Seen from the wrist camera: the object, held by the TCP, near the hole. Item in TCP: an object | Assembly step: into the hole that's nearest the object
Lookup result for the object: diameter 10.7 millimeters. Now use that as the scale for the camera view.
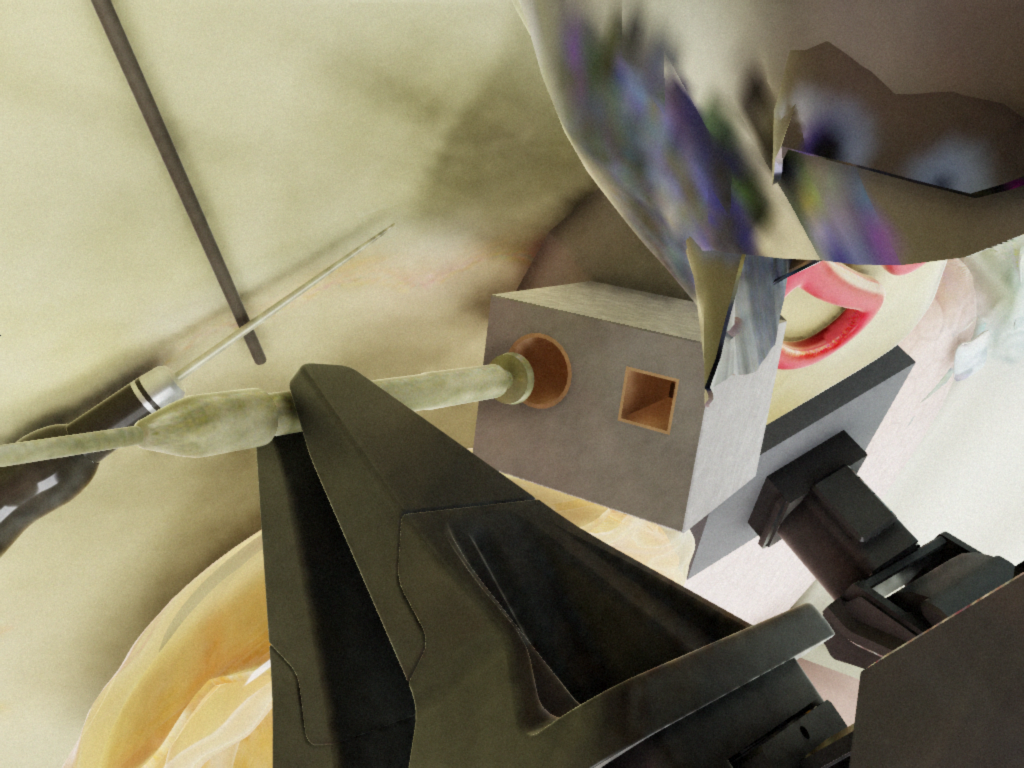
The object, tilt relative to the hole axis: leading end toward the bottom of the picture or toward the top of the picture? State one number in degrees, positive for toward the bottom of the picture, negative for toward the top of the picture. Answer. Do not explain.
+4
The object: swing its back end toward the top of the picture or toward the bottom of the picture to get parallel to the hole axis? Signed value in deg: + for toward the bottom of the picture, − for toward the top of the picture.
+4
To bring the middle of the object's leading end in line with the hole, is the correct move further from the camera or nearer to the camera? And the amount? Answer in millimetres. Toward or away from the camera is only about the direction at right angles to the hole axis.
2.2 mm nearer
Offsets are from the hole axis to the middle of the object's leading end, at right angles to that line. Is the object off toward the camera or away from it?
away
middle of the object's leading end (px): (516, 377)
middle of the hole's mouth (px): (537, 371)
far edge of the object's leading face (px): (496, 383)
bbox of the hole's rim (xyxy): [508, 337, 567, 404]
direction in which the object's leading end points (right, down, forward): [0.53, -0.09, 0.84]
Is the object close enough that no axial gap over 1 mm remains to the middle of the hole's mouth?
no
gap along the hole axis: 5.3 mm
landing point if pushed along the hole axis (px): (529, 373)
